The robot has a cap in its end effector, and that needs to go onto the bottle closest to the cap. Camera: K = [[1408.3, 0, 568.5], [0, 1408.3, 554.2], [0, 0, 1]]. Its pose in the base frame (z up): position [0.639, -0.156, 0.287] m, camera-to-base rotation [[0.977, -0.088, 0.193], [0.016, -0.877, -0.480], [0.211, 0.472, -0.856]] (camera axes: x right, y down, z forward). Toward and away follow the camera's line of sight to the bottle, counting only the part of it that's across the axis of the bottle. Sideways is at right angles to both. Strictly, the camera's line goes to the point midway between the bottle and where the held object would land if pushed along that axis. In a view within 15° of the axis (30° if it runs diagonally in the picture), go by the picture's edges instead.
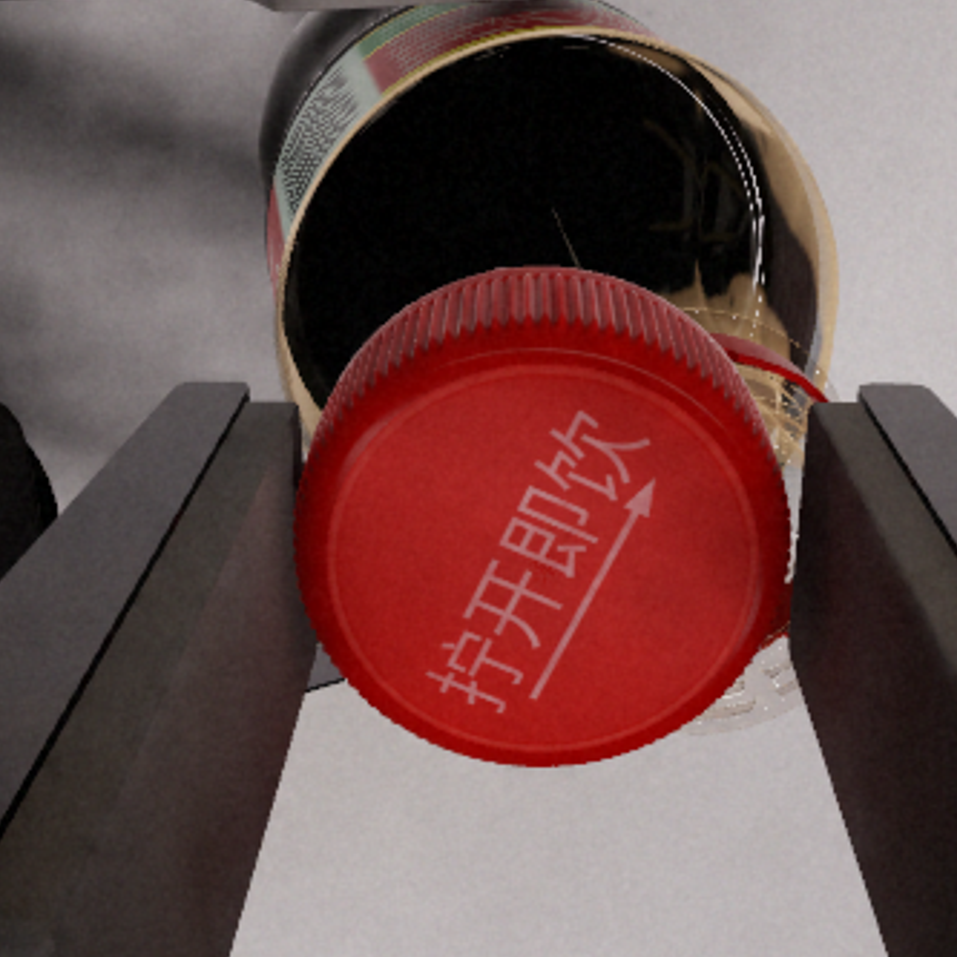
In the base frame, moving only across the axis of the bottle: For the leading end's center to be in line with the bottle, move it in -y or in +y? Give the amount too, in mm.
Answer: -y, 12 mm

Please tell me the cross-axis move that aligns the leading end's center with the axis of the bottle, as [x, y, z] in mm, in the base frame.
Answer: [14.9, -11.7, 0.0]

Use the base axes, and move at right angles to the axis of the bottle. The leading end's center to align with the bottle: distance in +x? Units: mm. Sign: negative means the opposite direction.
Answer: 15

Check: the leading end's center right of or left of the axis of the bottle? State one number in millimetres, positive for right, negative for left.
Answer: -8

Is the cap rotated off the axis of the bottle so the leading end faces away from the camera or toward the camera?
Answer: Away

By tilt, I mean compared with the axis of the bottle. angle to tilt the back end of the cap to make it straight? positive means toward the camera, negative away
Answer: -7.8°

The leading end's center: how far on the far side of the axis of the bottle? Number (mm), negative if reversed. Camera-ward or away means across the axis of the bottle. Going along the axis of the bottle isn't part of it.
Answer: -17
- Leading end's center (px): [541, 486]
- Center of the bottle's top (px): [731, 597]
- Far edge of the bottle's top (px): [791, 714]
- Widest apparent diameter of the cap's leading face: 451 px
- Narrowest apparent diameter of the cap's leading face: 415 px
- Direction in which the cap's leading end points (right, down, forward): [-0.03, -0.43, 0.90]
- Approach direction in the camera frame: [-0.21, -0.47, 0.86]
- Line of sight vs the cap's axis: 22.9°
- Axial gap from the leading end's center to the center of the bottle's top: 3 mm
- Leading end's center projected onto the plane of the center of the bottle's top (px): [533, 469]
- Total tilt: 11.2°
